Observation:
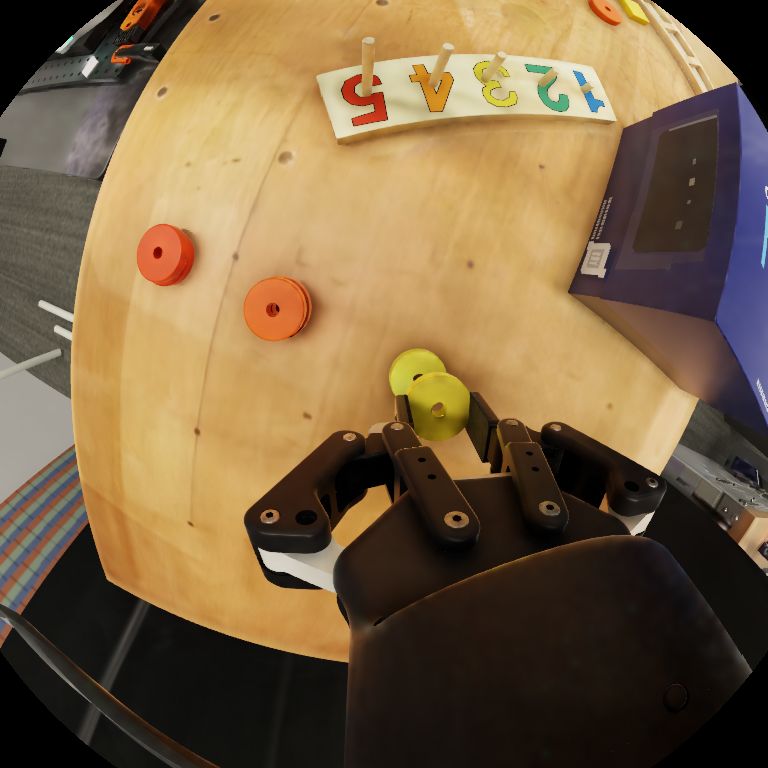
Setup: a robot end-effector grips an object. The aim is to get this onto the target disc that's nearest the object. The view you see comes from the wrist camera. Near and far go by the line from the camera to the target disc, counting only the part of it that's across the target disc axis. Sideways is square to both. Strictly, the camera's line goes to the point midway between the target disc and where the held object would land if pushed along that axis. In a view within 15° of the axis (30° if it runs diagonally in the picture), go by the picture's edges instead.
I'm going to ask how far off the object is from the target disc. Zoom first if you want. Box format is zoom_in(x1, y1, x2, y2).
zoom_in(360, 340, 500, 480)
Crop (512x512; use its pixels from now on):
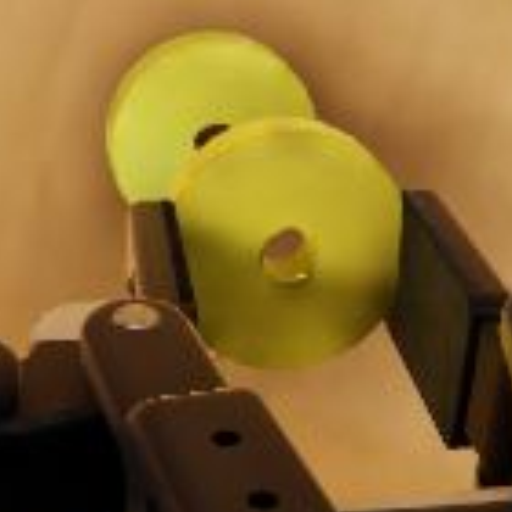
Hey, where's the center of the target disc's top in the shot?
(216, 146)
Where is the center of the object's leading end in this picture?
(278, 235)
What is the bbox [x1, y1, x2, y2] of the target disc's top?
[111, 42, 318, 244]
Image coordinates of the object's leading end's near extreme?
(219, 132)
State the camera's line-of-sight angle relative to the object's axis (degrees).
20°
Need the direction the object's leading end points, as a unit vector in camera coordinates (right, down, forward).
[-0.01, -0.24, 0.97]
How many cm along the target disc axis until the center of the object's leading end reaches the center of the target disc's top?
2.64 cm
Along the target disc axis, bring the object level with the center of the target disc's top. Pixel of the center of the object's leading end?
(244, 178)
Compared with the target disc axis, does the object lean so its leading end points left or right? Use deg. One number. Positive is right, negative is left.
0
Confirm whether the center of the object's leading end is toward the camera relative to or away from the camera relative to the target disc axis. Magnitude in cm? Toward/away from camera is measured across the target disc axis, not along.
Away, 0.75 cm
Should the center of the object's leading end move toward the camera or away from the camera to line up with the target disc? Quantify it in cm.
Toward, 0.75 cm
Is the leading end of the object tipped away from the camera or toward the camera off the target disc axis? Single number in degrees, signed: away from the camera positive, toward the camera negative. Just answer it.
5
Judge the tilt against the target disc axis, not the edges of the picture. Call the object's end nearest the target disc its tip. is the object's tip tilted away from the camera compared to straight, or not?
yes
